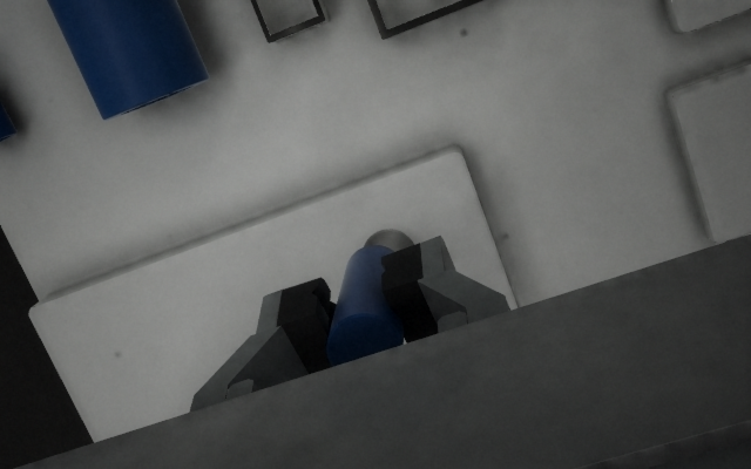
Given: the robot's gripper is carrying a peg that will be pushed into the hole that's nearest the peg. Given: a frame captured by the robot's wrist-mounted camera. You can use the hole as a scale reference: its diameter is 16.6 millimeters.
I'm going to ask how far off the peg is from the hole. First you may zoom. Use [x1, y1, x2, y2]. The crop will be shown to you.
[230, 120, 460, 350]
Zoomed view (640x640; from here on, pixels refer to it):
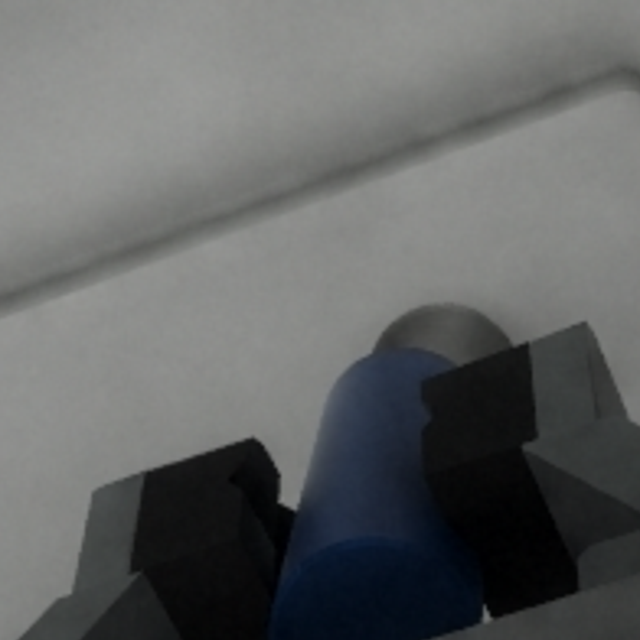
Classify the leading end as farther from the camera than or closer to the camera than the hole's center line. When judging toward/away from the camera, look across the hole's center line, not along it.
closer
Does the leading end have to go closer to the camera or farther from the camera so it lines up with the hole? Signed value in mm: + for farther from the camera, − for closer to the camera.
+5.0
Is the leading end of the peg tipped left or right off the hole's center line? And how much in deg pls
0°
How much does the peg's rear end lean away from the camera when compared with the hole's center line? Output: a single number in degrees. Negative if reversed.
+1
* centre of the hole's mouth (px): [444, 376]
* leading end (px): [405, 425]
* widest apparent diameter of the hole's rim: 149 px
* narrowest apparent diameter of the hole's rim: 142 px
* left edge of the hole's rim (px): [369, 366]
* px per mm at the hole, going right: 8.9
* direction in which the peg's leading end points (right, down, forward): [0.05, -0.28, 0.96]
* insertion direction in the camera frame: [0.05, -0.26, 0.96]
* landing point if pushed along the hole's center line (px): [420, 330]
